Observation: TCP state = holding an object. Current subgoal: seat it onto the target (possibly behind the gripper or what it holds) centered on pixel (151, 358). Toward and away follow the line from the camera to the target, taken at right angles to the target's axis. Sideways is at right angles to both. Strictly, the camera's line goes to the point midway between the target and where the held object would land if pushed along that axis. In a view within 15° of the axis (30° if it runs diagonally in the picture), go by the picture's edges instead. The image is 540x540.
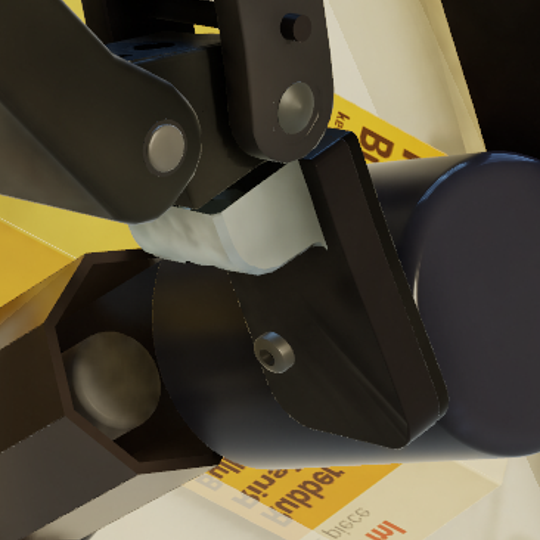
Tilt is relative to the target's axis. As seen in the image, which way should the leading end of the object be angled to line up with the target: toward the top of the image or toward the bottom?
bottom
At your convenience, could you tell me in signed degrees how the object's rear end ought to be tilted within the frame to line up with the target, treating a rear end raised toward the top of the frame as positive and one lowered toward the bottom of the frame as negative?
+16.0°
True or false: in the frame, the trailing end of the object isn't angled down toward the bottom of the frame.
False
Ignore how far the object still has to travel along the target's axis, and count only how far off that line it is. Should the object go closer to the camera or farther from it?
Closer
